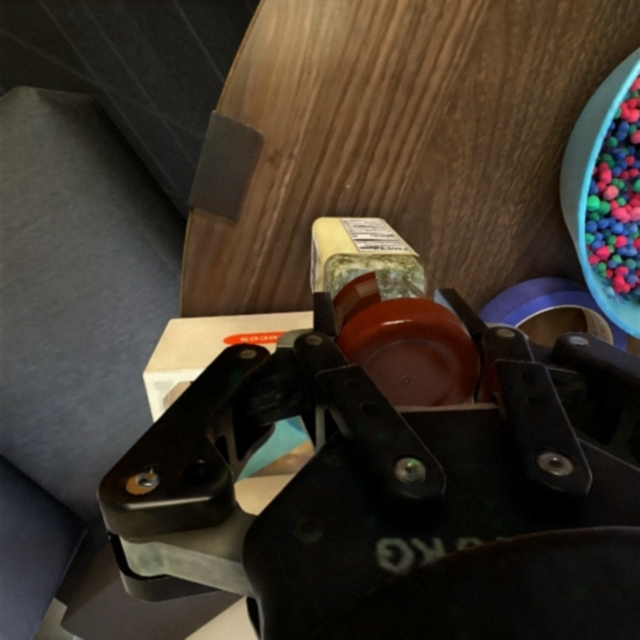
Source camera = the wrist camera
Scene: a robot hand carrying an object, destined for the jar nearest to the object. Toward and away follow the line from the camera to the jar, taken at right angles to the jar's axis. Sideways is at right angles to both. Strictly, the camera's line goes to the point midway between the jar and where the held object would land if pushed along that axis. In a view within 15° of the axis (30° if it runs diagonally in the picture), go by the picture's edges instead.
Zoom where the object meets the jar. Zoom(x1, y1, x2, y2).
zoom(300, 240, 530, 470)
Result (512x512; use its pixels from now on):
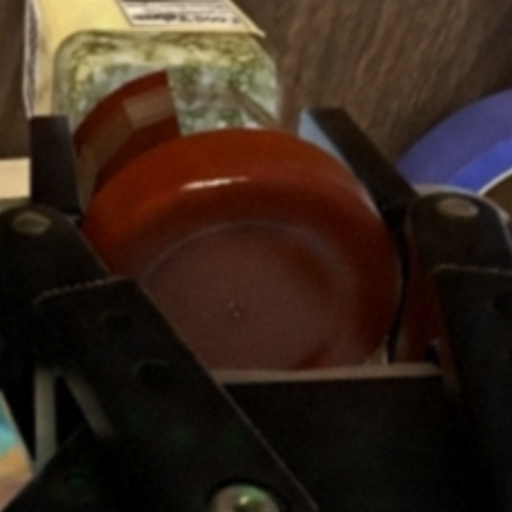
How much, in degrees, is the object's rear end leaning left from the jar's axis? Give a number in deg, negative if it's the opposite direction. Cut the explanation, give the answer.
5.3
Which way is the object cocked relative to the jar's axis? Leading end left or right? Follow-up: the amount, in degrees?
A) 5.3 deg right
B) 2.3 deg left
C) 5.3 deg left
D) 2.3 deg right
A
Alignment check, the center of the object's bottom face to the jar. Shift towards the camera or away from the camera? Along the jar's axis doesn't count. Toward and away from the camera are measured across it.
Away
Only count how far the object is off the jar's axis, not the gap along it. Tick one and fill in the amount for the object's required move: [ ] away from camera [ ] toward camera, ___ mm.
Away from camera, 2 mm
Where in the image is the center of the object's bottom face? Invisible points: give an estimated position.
(220, 261)
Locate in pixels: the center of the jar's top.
(194, 210)
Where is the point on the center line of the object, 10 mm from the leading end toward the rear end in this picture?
(234, 304)
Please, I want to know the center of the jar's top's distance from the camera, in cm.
16.3 cm
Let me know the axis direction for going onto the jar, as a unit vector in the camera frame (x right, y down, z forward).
[-0.10, -0.43, 0.90]
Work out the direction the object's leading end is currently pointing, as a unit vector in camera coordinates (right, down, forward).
[-0.04, -0.51, 0.86]
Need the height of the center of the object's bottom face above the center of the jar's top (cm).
2.0
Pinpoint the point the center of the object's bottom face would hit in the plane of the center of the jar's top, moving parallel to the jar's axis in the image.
(189, 200)
